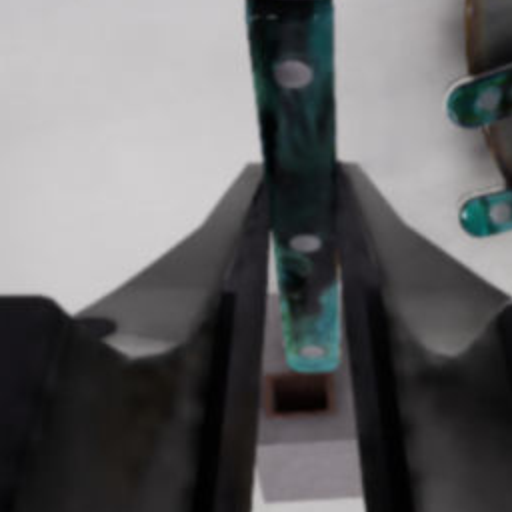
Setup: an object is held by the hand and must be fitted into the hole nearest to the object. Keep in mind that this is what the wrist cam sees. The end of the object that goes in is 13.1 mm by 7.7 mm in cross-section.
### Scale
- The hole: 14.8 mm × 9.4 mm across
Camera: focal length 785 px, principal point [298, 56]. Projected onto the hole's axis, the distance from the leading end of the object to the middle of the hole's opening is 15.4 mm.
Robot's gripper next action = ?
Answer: Roll the object 3° anticlockwise, as seen from its rear end. Shift the object 4.5 mm to the left and 1.6 mm nearer to the camera. Then guide it straight in.
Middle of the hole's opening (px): [299, 394]
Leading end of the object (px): [314, 359]
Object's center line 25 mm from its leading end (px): [311, 310]
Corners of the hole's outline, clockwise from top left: [270, 377], [326, 374], [329, 410], [271, 414]
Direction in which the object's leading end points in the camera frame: [0.04, 0.71, 0.70]
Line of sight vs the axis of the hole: 23°
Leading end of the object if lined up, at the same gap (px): [296, 367]
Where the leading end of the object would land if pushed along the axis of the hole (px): [316, 385]
